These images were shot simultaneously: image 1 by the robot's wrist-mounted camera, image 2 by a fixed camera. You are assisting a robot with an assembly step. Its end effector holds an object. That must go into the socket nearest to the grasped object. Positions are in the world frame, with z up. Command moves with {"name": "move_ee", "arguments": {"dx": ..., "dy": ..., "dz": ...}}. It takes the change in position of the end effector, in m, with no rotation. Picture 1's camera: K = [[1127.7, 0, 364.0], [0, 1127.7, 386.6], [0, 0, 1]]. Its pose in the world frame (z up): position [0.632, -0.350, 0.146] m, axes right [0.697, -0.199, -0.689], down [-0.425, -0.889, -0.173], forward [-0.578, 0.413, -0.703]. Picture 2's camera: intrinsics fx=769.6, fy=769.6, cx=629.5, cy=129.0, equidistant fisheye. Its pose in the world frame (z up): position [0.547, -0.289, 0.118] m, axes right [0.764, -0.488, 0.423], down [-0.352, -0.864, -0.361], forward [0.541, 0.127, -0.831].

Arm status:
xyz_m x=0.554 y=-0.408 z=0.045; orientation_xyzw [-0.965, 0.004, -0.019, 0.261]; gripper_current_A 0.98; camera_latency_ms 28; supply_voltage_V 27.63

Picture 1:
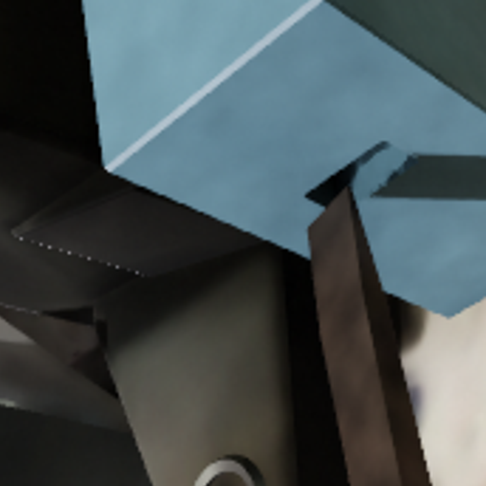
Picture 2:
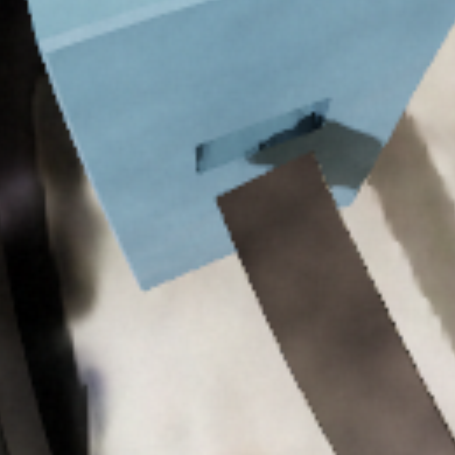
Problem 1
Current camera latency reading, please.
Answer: 28 ms
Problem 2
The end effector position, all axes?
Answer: x=0.554 y=-0.408 z=0.045
